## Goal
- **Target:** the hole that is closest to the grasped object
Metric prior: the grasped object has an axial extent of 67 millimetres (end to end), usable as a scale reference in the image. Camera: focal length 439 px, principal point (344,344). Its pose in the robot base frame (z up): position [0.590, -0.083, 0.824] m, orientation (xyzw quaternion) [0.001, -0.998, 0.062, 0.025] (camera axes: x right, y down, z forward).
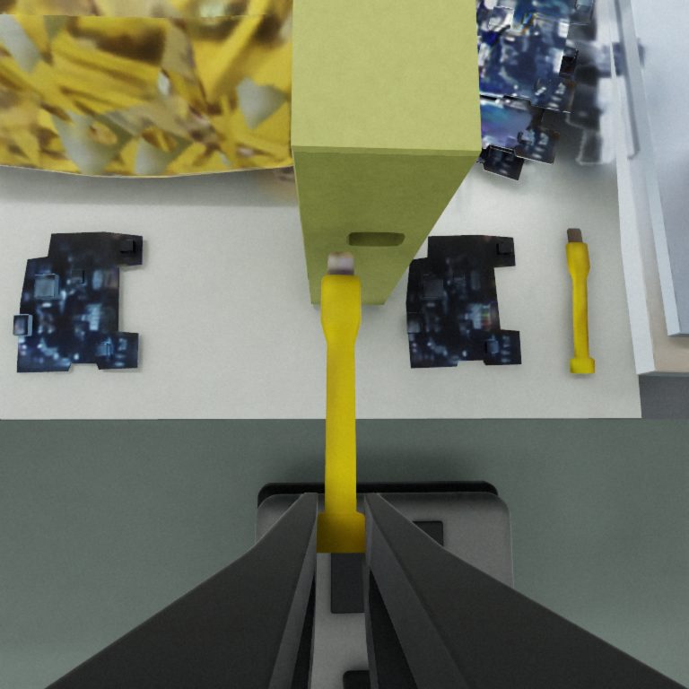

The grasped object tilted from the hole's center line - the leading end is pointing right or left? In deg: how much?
1° left
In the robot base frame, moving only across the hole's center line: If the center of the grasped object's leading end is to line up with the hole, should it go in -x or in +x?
-x
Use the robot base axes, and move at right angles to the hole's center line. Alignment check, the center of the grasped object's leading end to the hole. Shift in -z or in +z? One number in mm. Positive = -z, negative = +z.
+6.4
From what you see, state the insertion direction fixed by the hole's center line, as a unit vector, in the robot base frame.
[0.00, -1.00, 0.00]
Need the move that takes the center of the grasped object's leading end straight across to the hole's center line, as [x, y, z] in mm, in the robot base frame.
[-9.4, 0.0, -6.4]
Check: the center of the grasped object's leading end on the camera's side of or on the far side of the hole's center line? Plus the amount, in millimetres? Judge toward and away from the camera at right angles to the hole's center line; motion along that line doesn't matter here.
7.1 mm to the camera's side
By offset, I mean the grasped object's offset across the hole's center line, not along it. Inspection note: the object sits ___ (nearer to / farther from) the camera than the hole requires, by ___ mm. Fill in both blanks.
Nearer to, 7.1 mm
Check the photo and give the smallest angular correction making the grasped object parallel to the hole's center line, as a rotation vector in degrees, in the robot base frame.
[-14, 0, 1]
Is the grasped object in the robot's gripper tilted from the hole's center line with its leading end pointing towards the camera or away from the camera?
Away
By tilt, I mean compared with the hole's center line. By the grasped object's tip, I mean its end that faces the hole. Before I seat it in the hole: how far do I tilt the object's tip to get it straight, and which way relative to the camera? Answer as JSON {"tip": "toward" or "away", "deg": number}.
{"tip": "toward", "deg": 14}
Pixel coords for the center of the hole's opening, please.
(375,239)
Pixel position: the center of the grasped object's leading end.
(340,253)
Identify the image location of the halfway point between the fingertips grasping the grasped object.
(340,519)
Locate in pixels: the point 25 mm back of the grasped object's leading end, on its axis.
(340,348)
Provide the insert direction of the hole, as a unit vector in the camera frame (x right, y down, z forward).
[0.00, -0.99, 0.12]
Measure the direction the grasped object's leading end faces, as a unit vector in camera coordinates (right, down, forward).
[0.00, -0.94, 0.35]
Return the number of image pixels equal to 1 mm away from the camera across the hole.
1.4
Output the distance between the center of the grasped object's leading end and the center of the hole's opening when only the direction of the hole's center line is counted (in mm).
6.2
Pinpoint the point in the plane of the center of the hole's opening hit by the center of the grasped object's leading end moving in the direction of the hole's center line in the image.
(340,229)
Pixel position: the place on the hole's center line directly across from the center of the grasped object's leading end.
(375,262)
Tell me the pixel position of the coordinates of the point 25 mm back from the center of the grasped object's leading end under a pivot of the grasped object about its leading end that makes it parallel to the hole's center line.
(340,354)
